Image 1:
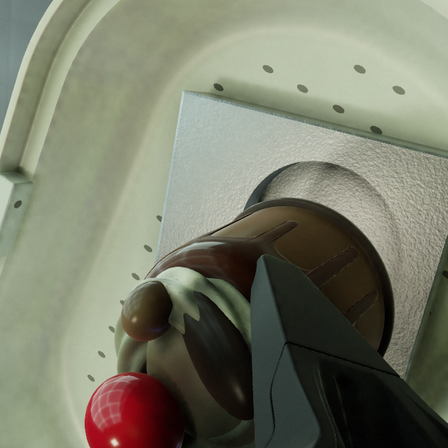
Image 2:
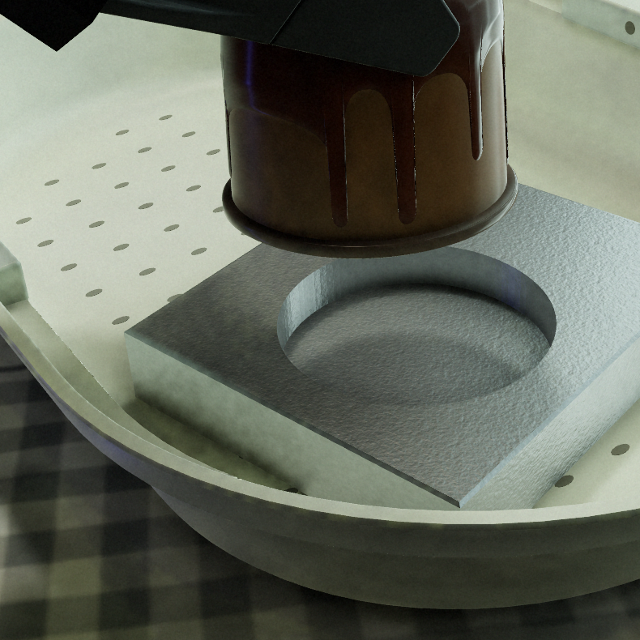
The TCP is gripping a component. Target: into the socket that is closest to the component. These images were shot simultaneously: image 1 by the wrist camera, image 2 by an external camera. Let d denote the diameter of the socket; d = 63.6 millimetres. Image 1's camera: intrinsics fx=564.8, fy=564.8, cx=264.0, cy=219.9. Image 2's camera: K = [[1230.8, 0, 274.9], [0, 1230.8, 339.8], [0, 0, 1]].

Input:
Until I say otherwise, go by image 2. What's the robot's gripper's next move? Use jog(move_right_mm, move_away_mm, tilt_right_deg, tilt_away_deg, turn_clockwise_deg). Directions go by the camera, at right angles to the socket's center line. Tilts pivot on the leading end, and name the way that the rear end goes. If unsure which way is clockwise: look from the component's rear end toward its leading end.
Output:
jog(9.5, 3.4, 0, -7, 0)
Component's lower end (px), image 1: [298, 295]
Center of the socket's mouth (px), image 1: [315, 248]
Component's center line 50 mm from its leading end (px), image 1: [200, 363]
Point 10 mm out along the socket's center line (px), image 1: [305, 253]
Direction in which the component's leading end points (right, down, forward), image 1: [0.51, -0.21, 0.83]
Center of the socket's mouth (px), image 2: [414, 318]
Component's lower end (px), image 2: [368, 197]
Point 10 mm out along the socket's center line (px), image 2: [414, 282]
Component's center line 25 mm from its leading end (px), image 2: [364, 83]
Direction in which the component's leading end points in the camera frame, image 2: [0.07, 0.87, 0.49]
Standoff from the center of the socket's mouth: 34.6 mm
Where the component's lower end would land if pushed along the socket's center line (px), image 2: [373, 328]
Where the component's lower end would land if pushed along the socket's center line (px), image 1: [333, 268]
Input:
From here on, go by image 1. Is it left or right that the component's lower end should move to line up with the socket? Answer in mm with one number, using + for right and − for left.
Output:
-7.2
